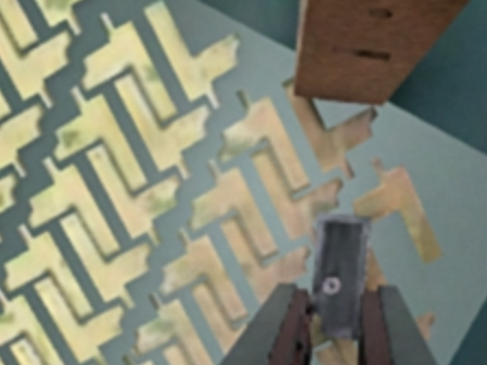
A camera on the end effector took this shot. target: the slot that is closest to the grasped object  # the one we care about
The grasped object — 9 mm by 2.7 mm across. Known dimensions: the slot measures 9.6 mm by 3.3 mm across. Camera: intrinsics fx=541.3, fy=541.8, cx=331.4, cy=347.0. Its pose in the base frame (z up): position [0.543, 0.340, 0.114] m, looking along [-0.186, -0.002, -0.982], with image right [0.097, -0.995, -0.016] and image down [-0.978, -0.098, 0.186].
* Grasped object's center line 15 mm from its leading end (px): (336, 303)
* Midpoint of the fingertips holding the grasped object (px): (336, 340)
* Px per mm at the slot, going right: 6.1
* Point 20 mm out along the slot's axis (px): (348, 179)
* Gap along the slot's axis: 26.0 mm
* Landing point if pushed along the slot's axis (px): (361, 46)
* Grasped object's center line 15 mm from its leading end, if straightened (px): (336, 303)
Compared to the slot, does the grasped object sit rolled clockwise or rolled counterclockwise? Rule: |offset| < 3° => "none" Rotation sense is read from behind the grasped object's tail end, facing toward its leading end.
Counterclockwise
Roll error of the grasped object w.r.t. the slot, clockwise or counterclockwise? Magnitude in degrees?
13.9° counterclockwise
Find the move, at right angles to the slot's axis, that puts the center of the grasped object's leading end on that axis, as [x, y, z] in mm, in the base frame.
[0.0, 0.0, -3.1]
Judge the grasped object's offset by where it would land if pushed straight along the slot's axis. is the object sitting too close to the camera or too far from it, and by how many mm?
too close to the camera, 3.1 mm
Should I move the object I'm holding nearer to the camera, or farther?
I should move it farther.
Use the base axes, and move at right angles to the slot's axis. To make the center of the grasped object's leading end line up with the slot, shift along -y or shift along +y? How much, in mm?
0.0 mm
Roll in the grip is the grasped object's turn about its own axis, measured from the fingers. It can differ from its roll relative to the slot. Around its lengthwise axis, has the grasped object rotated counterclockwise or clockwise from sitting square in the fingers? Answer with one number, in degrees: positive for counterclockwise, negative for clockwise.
6.0
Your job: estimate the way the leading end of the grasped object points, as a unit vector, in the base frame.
[1.00, 0.01, -0.01]
